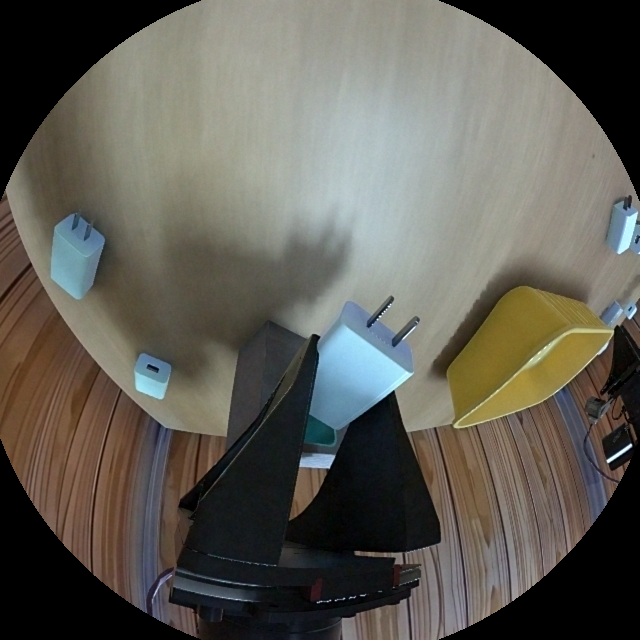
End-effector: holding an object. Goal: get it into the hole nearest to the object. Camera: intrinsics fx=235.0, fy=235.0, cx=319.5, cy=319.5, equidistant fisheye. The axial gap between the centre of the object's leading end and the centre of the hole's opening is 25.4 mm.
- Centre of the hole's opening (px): (308, 419)
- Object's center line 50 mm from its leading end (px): (384, 330)
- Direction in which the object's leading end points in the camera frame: [-0.53, 0.69, 0.50]
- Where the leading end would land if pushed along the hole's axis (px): (287, 413)
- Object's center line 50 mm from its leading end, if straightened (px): (400, 348)
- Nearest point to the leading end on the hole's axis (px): (338, 405)

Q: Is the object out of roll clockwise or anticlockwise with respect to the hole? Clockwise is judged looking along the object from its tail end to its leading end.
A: Clockwise

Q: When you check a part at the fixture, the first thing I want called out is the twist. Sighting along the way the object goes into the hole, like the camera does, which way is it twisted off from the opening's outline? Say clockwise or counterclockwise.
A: clockwise

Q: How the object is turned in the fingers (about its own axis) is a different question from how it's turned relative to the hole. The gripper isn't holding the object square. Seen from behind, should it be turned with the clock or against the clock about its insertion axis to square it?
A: It should be turned against the clock.

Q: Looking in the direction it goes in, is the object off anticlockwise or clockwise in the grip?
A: clockwise

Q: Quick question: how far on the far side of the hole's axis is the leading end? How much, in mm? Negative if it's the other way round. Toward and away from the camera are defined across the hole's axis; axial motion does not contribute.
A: -12.9

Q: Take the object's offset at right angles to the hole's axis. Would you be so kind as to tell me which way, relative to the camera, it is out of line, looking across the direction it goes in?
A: Toward the camera

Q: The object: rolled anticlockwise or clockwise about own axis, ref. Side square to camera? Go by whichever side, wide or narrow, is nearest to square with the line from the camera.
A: Anticlockwise

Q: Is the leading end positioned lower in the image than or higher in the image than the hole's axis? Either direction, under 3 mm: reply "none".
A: Higher

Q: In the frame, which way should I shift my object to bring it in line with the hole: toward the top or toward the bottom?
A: bottom

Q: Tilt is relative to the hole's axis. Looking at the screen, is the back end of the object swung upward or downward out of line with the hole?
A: upward

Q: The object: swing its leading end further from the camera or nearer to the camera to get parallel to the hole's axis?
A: Nearer

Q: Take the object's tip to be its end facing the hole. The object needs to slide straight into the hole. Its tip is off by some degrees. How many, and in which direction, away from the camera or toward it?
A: 4 degrees, away from the camera.
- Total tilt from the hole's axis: 11°
